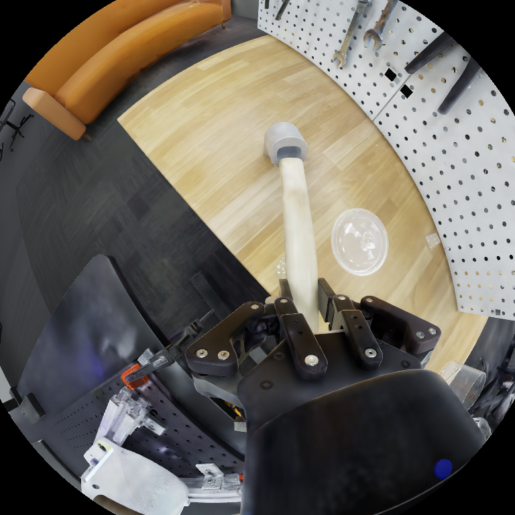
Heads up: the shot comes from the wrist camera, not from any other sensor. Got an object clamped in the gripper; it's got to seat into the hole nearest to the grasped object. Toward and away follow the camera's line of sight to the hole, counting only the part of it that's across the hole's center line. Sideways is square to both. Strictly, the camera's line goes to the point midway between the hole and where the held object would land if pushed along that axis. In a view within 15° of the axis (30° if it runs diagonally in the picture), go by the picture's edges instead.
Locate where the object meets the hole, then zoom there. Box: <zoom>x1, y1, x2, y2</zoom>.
<zoom>240, 130, 350, 240</zoom>
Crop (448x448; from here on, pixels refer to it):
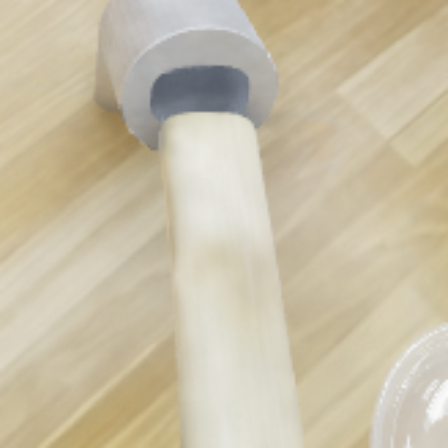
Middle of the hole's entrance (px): [200, 96]
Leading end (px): [206, 133]
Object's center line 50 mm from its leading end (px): [223, 271]
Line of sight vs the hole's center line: 36 degrees
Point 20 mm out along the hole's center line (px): [218, 137]
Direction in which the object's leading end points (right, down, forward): [0.00, -0.94, 0.33]
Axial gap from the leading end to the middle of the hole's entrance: 2.4 mm
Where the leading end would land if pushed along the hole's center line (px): [204, 129]
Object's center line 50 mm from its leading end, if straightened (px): [252, 253]
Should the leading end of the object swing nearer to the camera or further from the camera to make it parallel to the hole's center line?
Further
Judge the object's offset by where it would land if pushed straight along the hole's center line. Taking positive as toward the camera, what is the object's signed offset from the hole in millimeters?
-11.7 mm
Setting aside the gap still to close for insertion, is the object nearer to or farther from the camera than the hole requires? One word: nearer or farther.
farther
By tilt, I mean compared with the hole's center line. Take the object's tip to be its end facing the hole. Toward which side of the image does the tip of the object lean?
Right
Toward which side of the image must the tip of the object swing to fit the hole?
Left
